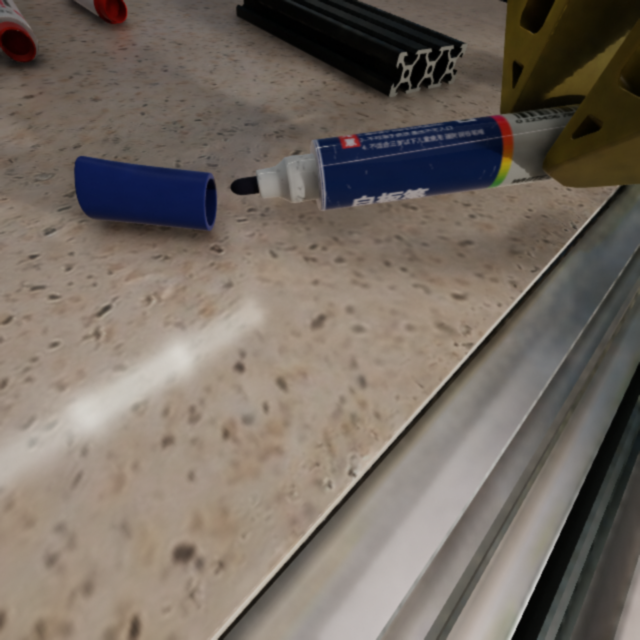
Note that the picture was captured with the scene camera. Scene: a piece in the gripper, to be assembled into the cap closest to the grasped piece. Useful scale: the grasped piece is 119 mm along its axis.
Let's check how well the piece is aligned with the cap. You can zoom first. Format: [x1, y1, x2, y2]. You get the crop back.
[120, 70, 320, 270]
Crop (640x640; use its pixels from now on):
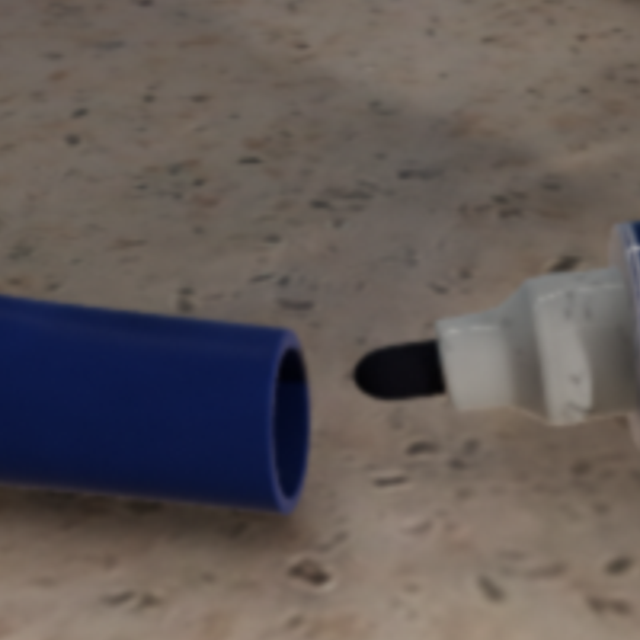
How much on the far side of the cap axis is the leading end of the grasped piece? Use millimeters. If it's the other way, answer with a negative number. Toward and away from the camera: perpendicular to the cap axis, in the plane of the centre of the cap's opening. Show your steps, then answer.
Leading end at [353, 378], cap at [291, 424]
Gap along the axis ≈ 5.3 mm
Pushed straight in, it lands at [290, 371]
Its miss has a component of 2.0 px toward the camera
Scale that way ≈ 2.74 px/mm
Offset = 2.0 / 2.74 = 0.7 mm
Answer: -0.7
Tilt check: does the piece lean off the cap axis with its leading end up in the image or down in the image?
down
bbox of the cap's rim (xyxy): [273, 348, 307, 498]
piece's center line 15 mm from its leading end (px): [526, 355]
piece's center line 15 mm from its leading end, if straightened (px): [528, 397]
